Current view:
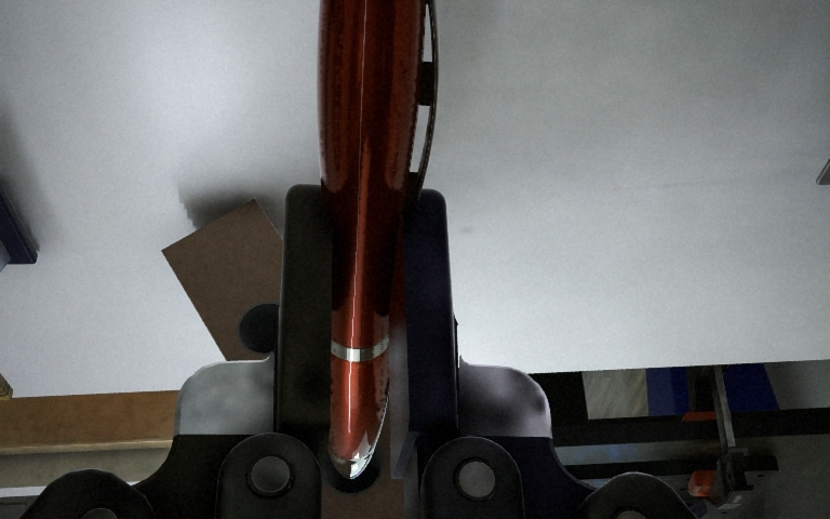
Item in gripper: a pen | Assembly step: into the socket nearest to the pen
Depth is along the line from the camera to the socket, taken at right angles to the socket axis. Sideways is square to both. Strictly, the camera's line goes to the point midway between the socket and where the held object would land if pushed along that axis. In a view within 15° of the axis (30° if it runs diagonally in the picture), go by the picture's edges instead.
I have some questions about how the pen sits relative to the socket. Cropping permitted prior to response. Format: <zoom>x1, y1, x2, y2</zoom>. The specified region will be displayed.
<zoom>250, 309, 460, 519</zoom>
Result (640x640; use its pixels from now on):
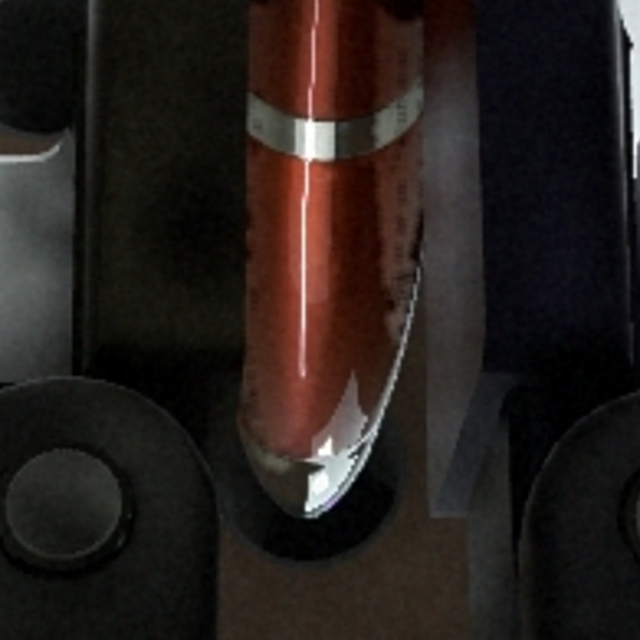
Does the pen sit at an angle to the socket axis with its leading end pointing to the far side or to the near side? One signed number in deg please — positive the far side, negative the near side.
-5
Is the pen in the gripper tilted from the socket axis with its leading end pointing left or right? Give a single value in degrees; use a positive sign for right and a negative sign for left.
-10
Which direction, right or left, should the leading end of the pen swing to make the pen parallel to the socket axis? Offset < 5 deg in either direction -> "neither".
right
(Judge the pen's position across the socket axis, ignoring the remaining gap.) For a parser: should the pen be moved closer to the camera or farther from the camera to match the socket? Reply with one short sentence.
It should be moved farther from the camera.
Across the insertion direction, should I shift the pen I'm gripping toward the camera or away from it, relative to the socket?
I should shift it away from the camera.
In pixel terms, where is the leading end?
(304, 494)
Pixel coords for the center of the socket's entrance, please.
(309, 471)
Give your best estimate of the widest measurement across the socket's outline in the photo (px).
183 px
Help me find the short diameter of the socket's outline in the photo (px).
173 px
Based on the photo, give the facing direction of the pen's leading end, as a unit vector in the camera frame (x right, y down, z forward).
[-0.07, 0.61, 0.79]
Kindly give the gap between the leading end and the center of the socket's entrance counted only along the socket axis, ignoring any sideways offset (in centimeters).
0.31 cm
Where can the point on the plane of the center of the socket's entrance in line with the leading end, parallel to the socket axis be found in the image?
(309, 507)
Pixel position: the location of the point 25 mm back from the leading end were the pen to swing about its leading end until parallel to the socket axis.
(254, 372)
